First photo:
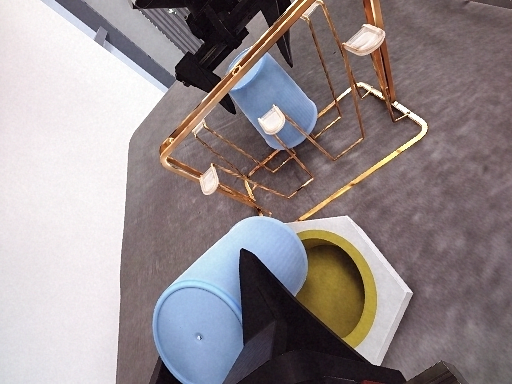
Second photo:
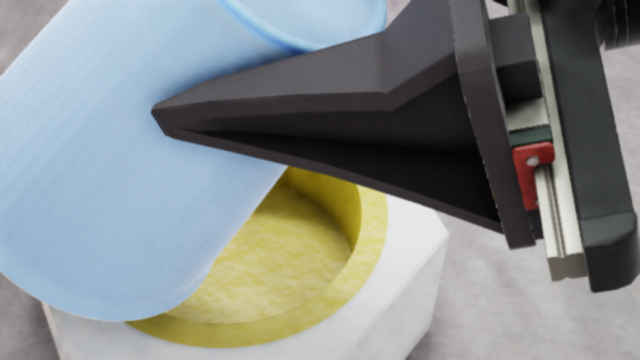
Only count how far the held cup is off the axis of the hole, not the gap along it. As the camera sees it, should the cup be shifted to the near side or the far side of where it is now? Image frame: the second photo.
the far side

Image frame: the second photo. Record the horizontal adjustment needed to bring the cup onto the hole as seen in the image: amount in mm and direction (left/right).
39.8 mm right

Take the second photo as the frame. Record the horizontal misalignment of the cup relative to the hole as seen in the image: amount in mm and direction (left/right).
39.8 mm left

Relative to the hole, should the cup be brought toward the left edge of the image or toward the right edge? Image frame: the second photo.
It should be brought toward the right edge.

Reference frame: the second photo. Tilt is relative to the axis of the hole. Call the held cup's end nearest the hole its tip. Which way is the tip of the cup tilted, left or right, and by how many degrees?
Left, 30 degrees

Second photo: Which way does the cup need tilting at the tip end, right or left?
Right

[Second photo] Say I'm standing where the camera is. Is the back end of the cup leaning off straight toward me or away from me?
Toward

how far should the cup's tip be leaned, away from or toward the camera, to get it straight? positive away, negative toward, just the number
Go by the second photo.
-8°

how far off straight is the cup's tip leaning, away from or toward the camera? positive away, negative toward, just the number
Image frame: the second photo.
+8°
